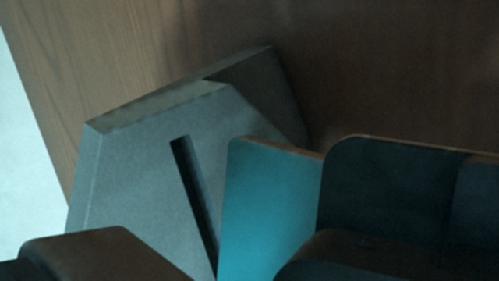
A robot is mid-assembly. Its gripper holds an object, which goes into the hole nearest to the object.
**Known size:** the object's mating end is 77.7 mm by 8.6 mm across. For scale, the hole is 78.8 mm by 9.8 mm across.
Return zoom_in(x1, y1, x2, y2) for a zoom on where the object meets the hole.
zoom_in(110, 1, 390, 281)
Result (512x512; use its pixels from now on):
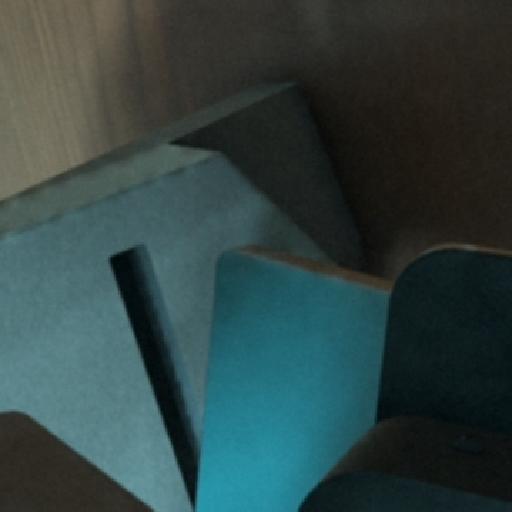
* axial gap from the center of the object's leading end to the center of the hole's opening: 26.1 mm
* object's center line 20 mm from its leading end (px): (278, 440)
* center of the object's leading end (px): (215, 411)
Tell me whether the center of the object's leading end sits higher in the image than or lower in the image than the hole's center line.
higher
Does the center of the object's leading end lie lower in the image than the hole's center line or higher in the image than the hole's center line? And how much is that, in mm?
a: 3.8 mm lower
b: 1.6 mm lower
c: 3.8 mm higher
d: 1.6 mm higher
c
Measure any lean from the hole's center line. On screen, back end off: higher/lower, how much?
Lower, 4°
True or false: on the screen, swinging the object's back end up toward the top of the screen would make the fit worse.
False
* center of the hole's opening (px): (174, 395)
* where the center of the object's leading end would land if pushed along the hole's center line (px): (172, 381)
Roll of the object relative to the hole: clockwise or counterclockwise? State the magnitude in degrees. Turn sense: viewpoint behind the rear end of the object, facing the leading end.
21° clockwise
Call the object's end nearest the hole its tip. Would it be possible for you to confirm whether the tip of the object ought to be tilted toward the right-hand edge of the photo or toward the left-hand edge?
It ought to be tilted toward the right-hand edge.
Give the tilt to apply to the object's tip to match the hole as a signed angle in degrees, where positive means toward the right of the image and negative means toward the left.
+18°
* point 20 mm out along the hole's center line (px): (207, 419)
